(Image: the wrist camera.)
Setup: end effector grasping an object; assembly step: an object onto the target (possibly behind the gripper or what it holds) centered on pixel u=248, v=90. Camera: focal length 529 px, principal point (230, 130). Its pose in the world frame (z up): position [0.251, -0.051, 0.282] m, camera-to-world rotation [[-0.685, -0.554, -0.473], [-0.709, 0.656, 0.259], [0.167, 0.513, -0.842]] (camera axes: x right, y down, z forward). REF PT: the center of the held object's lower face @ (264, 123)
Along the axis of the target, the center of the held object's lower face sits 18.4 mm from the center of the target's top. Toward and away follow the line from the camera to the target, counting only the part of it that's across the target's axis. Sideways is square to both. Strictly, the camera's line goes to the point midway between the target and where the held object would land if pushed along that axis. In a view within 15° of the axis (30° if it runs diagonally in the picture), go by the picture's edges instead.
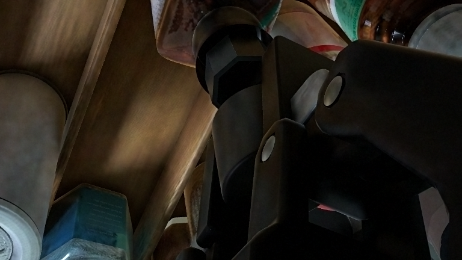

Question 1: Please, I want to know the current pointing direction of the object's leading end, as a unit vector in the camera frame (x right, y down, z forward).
[-0.16, -0.69, 0.71]
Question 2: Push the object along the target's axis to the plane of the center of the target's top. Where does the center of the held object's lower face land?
(249, 90)
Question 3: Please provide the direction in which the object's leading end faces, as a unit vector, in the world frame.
[0.16, -0.15, -0.98]
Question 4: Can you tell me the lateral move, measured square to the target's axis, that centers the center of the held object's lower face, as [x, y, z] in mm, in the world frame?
[0.1, 0.1, 0.0]
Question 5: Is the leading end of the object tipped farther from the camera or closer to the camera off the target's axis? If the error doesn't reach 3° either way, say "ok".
closer
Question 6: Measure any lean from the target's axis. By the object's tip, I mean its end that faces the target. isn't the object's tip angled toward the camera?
yes
